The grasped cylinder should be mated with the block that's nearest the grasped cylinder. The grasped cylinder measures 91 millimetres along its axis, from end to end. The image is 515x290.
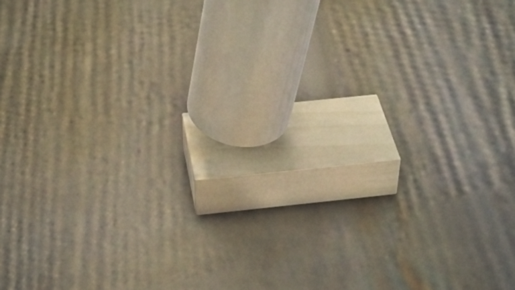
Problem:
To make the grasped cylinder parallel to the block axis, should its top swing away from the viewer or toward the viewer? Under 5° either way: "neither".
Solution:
neither
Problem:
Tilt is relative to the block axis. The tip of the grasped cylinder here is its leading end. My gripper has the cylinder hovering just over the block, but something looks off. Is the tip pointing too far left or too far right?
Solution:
Too far left.
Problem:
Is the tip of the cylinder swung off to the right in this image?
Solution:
No.
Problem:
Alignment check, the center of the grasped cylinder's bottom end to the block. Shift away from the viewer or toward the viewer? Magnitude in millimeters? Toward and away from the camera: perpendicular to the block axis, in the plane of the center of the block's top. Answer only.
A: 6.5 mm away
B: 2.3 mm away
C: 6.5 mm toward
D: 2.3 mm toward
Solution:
B
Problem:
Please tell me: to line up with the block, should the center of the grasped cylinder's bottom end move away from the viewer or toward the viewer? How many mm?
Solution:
away, 2.3 mm
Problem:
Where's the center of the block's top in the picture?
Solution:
(289,135)
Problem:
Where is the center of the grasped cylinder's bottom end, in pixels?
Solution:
(238,109)
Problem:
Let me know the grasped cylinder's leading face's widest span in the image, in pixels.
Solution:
104 px
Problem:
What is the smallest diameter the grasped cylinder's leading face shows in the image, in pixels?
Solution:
70 px
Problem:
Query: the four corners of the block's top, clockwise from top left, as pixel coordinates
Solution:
(181,112), (377,93), (401,159), (193,180)
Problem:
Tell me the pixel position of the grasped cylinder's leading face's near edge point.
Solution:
(236,146)
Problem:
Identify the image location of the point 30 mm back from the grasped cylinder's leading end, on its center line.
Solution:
(255,29)
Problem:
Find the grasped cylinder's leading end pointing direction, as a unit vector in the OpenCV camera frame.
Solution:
[-0.16, 0.70, 0.70]
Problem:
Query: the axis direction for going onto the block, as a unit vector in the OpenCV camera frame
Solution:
[-0.01, 0.74, 0.67]
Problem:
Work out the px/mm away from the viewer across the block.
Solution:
2.3
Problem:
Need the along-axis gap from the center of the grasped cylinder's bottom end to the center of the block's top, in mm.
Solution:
11.4 mm
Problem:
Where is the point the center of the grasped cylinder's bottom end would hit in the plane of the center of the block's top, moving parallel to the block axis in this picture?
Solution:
(238,139)
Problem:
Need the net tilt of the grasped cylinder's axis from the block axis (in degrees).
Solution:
9°
